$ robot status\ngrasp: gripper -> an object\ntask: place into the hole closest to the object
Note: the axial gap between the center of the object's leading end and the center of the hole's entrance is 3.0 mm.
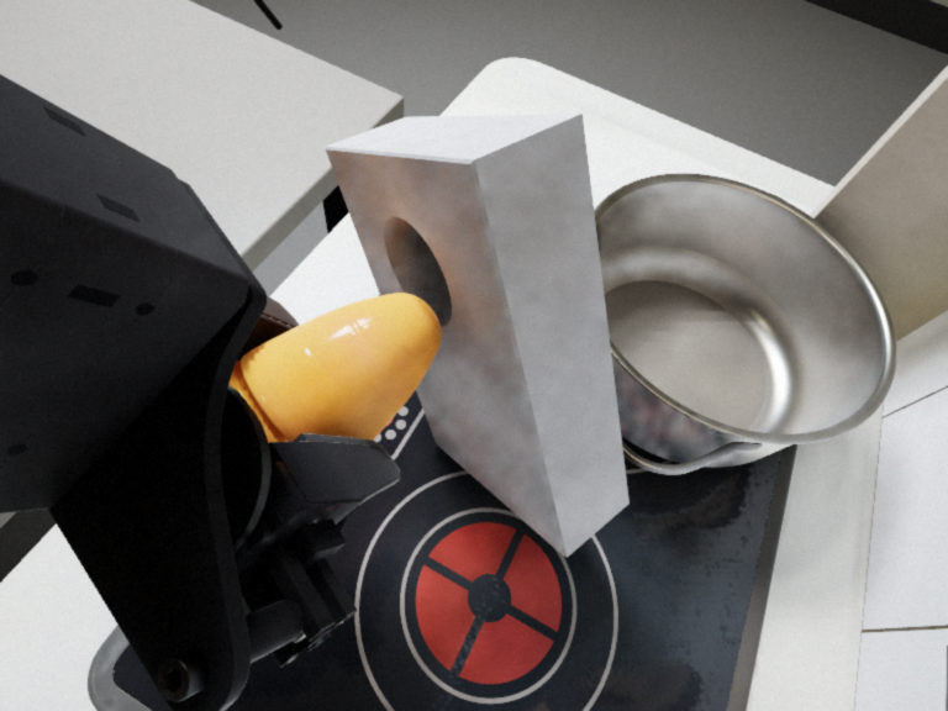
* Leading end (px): (432, 309)
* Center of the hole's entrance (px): (416, 273)
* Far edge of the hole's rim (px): (399, 284)
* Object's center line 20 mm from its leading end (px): (368, 358)
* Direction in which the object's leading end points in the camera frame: [0.79, -0.61, 0.09]
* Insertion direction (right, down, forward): [0.79, -0.48, 0.39]
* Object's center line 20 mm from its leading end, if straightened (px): (363, 347)
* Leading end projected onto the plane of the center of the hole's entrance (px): (441, 304)

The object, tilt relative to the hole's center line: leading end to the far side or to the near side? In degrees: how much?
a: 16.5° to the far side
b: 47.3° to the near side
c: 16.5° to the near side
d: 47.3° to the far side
c

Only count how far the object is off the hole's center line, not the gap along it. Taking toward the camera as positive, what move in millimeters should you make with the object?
-5.5 mm

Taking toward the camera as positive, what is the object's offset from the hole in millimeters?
5.5 mm

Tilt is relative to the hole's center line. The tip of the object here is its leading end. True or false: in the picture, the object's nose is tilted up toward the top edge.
True

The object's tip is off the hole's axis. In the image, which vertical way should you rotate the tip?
Down
